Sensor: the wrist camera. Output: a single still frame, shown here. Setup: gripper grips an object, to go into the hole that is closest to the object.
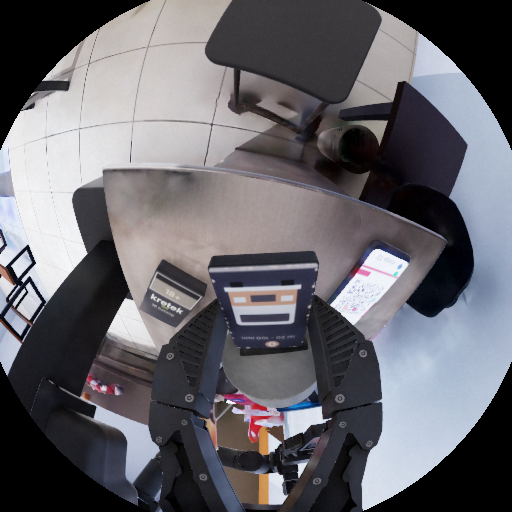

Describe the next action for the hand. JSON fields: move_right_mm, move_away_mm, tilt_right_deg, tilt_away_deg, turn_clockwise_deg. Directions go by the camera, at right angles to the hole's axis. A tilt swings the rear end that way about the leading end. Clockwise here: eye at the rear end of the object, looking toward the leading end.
{"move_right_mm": 2.7, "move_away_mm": -3.6, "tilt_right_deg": -5, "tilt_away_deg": 2, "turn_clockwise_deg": -1}
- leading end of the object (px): [269, 343]
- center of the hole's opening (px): [273, 348]
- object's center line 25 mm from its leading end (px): [268, 329]
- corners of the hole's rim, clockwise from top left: [240, 345], [306, 338], [308, 349], [239, 356]
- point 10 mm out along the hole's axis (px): [272, 343]
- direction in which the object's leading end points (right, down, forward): [0.09, 0.80, 0.60]
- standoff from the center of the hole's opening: 4 mm
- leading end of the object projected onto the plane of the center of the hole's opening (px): [269, 345]
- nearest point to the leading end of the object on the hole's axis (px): [273, 346]
